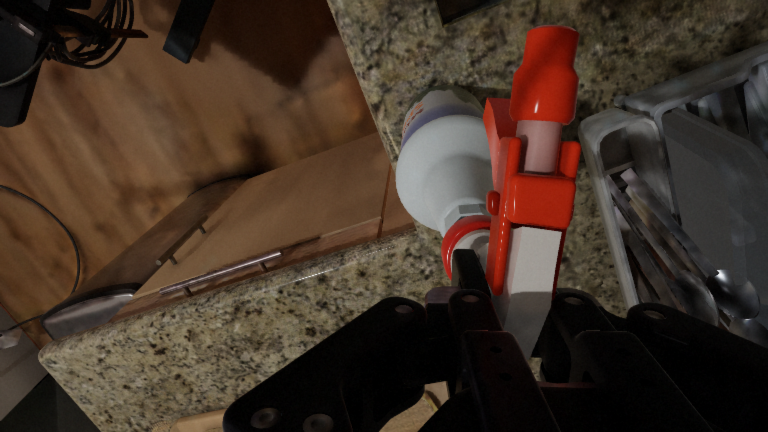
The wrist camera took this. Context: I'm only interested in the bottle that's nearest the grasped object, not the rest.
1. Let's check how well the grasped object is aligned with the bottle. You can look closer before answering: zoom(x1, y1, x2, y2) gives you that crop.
zoom(310, 112, 630, 432)
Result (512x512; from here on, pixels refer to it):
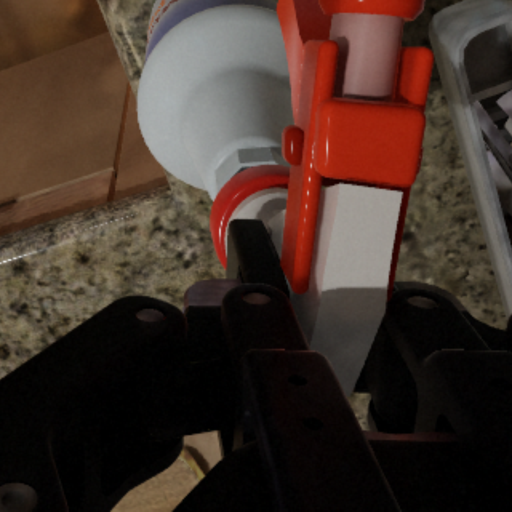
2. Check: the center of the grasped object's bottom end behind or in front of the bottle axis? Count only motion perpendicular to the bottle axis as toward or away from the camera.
in front
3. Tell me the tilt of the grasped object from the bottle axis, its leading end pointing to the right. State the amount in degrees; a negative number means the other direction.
-4
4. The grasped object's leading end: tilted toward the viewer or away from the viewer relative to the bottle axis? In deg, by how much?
14 deg away
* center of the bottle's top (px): [257, 198]
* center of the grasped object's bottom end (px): [268, 221]
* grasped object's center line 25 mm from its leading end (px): [283, 247]
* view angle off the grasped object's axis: 17 deg
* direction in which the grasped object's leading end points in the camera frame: [0.06, -0.18, 0.98]
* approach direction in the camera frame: [0.06, -0.42, 0.91]
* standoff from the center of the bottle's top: 29.6 mm
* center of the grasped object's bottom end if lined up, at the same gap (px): [269, 245]
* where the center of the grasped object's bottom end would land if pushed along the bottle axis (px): [256, 176]
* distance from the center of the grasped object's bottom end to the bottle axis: 7.8 mm
